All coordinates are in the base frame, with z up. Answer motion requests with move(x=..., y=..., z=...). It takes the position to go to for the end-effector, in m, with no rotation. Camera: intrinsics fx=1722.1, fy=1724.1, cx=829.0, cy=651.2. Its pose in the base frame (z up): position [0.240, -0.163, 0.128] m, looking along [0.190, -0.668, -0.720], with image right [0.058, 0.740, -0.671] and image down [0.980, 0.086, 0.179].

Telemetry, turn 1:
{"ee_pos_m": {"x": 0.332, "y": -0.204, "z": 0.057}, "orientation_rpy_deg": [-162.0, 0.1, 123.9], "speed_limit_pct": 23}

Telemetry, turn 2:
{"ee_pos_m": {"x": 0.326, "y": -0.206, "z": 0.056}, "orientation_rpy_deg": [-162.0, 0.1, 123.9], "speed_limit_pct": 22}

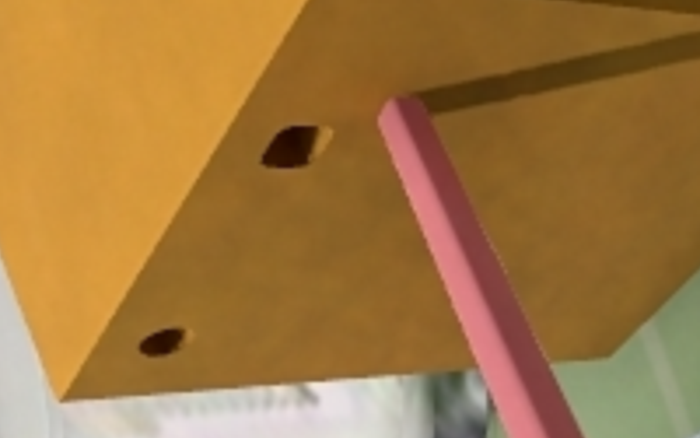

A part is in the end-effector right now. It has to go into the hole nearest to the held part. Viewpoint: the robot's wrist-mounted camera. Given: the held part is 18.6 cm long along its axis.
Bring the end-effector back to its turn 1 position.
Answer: move(x=0.332, y=-0.204, z=0.057)
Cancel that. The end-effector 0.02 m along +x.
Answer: move(x=0.346, y=-0.206, z=0.056)
